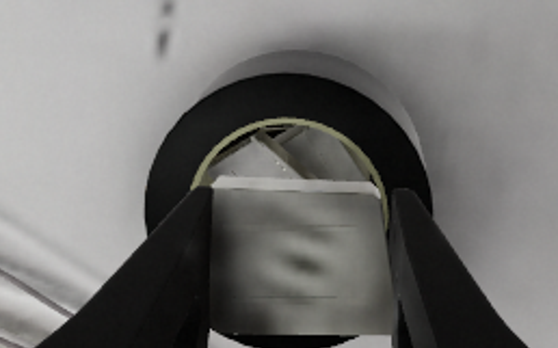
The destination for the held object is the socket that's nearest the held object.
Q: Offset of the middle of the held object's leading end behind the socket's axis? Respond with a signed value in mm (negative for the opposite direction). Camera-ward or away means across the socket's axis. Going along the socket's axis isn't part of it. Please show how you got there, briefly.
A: Leading end at x=304, y=243, socket at x=287, y=216
Gap along the axis ≈ 25.0 mm
Pushed straight in, it lands at x=315, y=178
Its miss has a component of 42.3 px toward the viewer
Scale that way ≈ 4.93 px/mm
Offset = 42.3 / 4.93 = 8.6 mm
Answer: -8.6
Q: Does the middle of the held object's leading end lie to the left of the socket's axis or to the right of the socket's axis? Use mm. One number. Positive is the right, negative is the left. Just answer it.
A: +3.9
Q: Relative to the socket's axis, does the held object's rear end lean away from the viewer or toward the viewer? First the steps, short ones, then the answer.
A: If it were straight, the held object would be seen about 28° from end-on
It's seen about 16° from end-on
Its rear end leans 28 - 16 = 12° toward the viewer, so its leading end points away from the viewer
Answer: toward
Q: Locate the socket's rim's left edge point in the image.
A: x=194, y=197
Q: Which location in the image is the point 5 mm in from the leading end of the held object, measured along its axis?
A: x=303, y=253
